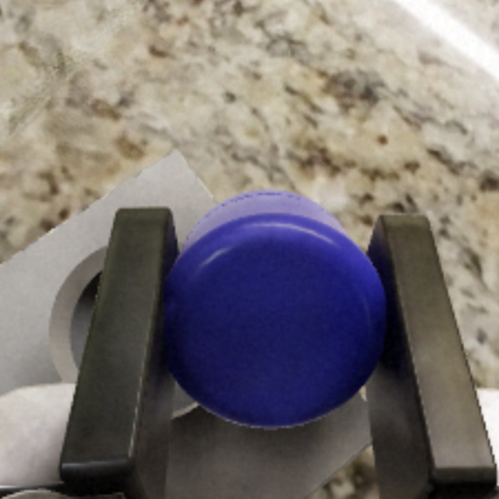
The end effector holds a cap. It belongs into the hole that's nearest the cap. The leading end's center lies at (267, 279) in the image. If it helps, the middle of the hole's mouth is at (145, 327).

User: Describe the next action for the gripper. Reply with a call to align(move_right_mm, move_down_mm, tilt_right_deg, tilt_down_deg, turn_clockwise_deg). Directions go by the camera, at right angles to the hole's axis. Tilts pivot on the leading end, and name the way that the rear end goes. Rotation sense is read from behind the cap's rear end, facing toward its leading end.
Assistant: align(-20.6, 7.6, 3, -28, 0)
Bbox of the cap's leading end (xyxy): [177, 189, 357, 360]
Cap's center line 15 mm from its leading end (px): (272, 315)
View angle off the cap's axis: 19°
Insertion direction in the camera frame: [-0.10, 0.15, 0.98]
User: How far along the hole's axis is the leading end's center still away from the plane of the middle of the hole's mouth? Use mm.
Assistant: Can't tell exactly from nearly end-on: probably 5 to 16 mm. A side view would help.
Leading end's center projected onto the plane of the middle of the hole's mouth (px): (262, 286)
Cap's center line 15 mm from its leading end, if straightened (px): (279, 263)
